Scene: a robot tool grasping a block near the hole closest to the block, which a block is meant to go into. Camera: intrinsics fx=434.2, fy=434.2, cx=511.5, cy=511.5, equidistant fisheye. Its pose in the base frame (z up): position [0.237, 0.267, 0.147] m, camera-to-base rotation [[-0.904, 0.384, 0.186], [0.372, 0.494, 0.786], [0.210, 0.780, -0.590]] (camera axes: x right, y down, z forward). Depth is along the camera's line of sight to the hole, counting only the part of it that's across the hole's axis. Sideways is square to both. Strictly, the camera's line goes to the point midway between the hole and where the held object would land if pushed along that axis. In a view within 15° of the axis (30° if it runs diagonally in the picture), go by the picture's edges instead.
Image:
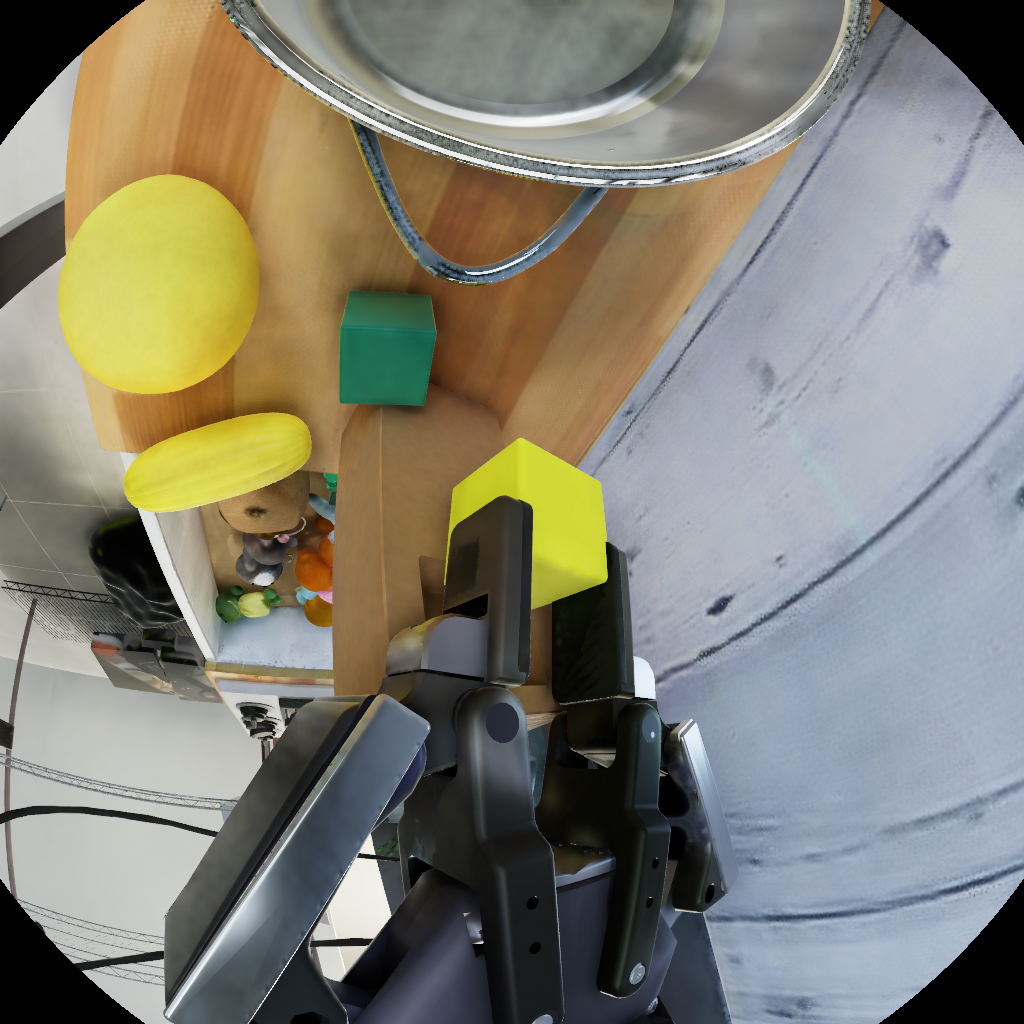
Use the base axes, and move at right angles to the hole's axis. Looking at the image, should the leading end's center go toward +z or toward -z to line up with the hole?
+z

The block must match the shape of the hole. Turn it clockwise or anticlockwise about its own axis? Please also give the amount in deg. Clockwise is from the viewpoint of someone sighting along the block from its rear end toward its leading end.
anticlockwise, 5.4 deg

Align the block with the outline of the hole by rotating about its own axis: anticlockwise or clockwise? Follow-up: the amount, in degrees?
anticlockwise, 5.4 deg

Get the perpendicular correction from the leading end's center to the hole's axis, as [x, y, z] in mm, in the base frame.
[1.2, -2.0, 19.2]

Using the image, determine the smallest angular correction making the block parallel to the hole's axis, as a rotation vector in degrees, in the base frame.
[7, -12, 1]

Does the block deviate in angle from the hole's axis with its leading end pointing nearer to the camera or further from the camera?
further

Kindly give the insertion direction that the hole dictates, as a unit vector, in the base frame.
[0.87, 0.50, 0.00]

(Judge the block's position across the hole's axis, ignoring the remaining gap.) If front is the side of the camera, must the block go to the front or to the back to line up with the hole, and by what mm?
To the front, 13.8 mm.

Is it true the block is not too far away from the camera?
No

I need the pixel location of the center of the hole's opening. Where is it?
(483, 622)

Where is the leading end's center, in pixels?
(491, 550)

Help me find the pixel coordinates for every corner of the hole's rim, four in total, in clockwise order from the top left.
(418, 554), (520, 576), (548, 685), (433, 684)

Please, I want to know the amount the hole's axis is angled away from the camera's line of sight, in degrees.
44.0 deg

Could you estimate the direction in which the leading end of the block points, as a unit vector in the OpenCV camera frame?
[-0.64, 0.38, 0.67]

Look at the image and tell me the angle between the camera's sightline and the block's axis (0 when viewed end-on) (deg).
43.0 deg

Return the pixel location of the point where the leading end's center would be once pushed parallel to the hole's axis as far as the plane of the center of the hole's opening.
(478, 562)
